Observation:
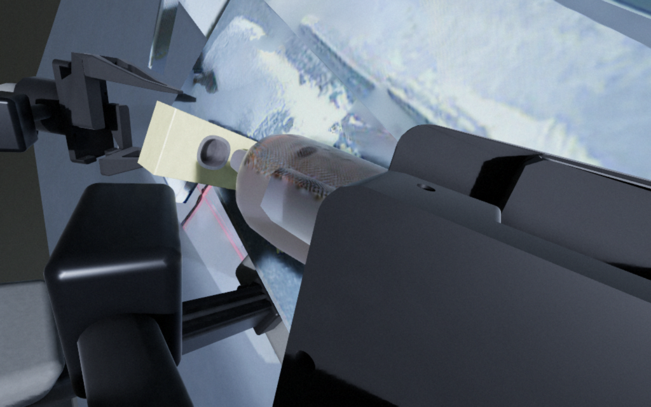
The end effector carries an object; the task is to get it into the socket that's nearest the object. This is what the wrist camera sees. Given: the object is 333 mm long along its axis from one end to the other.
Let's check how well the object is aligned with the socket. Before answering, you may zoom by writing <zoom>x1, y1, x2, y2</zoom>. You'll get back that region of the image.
<zoom>160, 90, 330, 260</zoom>
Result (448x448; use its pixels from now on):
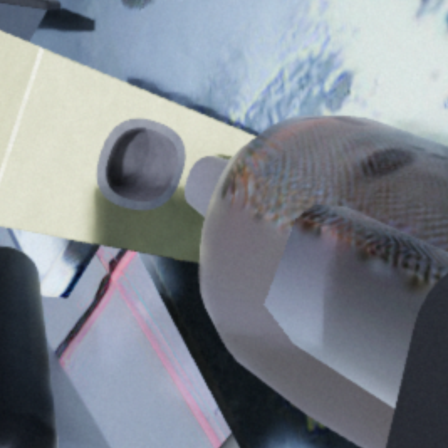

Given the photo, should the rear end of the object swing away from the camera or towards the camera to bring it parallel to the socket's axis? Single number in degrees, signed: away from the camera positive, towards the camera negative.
-1

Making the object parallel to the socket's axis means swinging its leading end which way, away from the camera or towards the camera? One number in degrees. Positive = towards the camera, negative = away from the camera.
-1

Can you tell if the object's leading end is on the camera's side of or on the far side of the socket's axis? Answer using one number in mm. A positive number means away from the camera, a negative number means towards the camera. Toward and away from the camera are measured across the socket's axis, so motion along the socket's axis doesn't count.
10.6

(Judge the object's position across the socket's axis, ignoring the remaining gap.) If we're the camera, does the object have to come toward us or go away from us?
toward us

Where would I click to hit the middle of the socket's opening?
(143, 165)

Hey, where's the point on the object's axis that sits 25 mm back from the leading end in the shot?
(266, 212)

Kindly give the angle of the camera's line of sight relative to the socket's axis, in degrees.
34

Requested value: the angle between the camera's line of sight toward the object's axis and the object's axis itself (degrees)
39

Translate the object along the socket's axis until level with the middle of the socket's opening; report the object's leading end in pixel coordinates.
(178, 168)

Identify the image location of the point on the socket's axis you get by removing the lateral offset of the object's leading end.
(175, 182)
